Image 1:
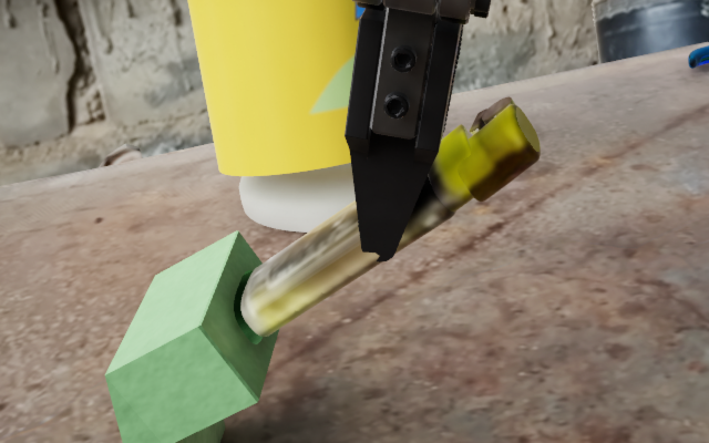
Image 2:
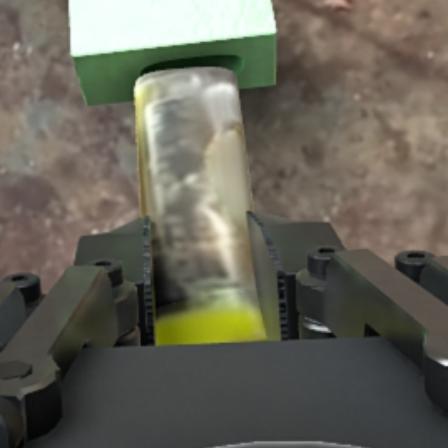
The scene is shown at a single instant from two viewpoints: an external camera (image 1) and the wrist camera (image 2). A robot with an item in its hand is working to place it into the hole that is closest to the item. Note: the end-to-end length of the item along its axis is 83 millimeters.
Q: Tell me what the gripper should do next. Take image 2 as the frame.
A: Swing the item's rear end 7° further from the camera, pivoting on its leading end. Move the item 2.0 mm to the right and 0.7 mm further from the camera. Then push it straight in.
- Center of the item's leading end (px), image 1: (258, 304)
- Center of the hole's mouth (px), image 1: (252, 306)
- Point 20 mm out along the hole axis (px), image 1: (317, 272)
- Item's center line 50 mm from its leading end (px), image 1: (414, 197)
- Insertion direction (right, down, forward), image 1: [-0.84, 0.44, 0.32]
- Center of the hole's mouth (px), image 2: (191, 71)
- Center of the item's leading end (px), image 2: (184, 80)
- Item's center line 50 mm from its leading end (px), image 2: (204, 272)
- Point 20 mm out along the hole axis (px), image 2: (200, 145)
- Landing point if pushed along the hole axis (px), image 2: (183, 71)
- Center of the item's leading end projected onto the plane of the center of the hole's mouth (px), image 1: (249, 308)
